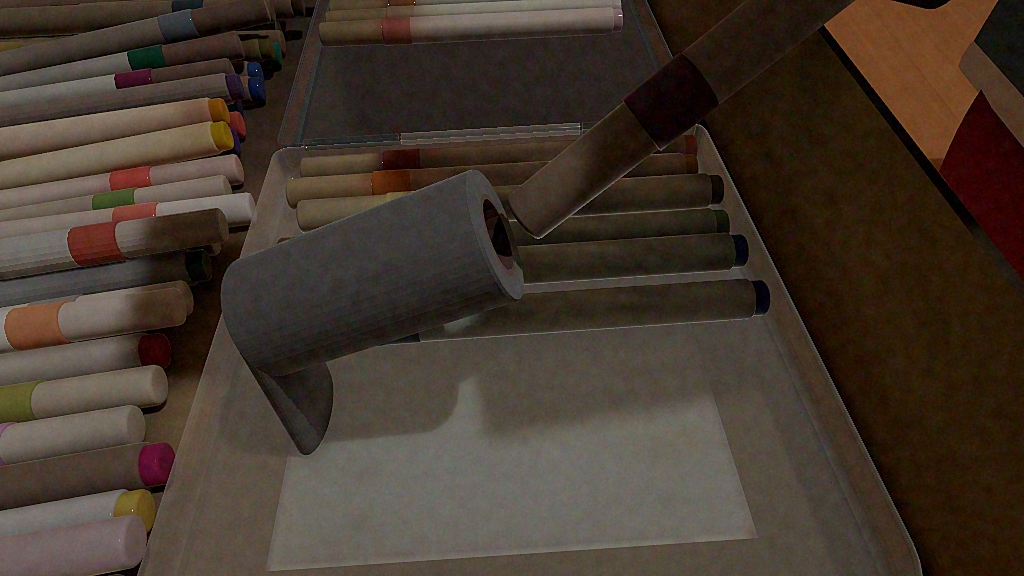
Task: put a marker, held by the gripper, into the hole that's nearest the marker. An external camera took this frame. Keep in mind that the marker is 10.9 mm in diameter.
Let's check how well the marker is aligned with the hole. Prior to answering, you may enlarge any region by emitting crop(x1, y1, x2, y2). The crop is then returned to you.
crop(390, 20, 710, 340)
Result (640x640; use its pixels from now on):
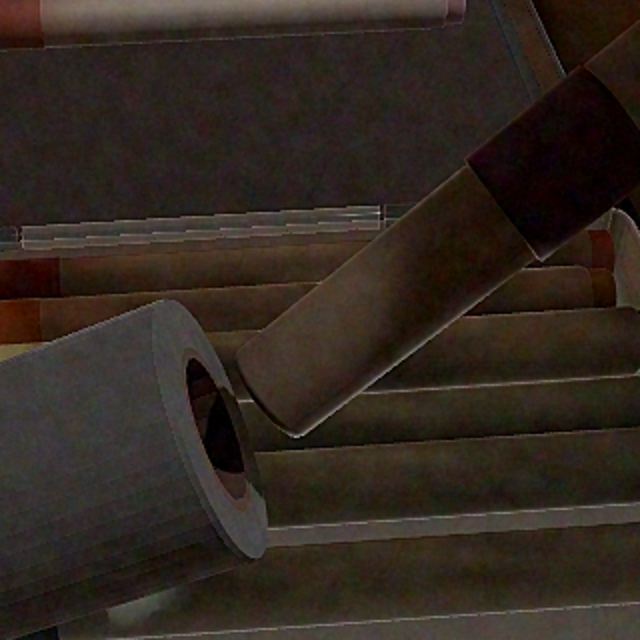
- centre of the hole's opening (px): [217, 429]
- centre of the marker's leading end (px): [263, 398]
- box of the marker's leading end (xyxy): [229, 356, 296, 441]
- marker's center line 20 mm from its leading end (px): [441, 258]
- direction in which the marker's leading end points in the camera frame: [-0.77, 0.58, 0.28]
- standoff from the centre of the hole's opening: 0.0040 m
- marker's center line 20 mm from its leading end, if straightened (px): [476, 323]
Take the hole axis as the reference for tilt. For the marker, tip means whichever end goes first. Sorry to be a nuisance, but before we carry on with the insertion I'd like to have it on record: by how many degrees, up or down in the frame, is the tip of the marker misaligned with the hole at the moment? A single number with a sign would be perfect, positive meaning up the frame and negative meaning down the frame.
-18.3°
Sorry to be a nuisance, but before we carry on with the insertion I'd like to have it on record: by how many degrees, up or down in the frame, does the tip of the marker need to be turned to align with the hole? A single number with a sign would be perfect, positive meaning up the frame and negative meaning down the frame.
+18.3°
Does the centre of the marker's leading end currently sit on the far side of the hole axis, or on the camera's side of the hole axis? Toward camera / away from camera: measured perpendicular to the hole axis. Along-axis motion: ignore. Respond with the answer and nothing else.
far side
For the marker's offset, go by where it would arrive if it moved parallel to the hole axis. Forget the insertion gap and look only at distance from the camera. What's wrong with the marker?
Too far from the camera.
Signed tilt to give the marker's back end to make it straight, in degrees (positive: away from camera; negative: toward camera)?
+1.7°
